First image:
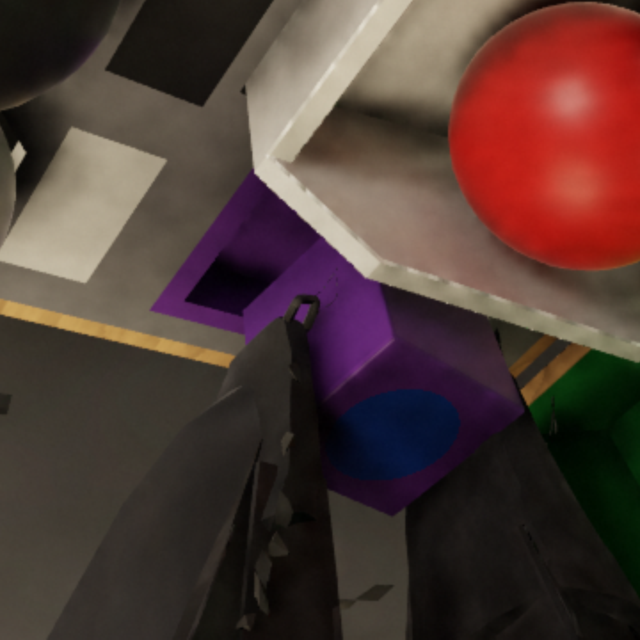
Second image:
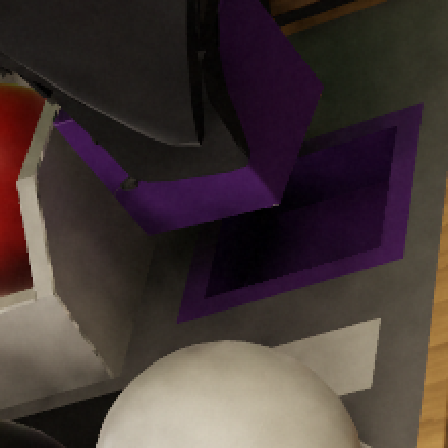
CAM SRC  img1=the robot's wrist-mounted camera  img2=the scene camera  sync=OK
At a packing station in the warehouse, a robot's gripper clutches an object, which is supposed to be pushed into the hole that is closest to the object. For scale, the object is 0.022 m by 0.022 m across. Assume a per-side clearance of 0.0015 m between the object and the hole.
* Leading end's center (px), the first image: (358, 293)
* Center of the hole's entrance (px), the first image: (306, 267)
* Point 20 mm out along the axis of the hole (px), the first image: (325, 393)
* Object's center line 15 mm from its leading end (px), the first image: (381, 385)
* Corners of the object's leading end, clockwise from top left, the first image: (239, 310), (356, 199), (472, 276), (360, 373)
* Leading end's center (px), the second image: (237, 162)
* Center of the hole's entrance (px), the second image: (302, 211)
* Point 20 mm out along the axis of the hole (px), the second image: (231, 96)
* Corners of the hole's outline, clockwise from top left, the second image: (234, 176), (399, 125), (378, 250), (202, 299)
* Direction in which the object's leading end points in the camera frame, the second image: [0.57, 0.68, 0.46]
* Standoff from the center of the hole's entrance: 8.1 mm
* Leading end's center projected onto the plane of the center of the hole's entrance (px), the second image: (265, 207)
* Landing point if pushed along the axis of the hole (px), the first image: (349, 247)
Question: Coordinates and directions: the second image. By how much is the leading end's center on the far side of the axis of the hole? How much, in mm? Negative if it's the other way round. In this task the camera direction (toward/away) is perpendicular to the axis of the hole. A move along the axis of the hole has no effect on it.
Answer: 5.7
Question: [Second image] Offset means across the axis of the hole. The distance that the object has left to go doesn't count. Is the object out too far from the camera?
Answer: Yes
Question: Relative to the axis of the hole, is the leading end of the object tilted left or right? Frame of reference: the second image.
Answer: Right
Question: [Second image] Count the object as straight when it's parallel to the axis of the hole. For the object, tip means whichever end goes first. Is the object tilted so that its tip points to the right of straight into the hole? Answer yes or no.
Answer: yes
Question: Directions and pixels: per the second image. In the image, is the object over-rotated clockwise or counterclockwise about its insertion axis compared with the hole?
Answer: clockwise
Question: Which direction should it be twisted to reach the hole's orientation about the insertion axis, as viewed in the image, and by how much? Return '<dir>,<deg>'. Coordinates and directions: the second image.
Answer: counterclockwise,10.6
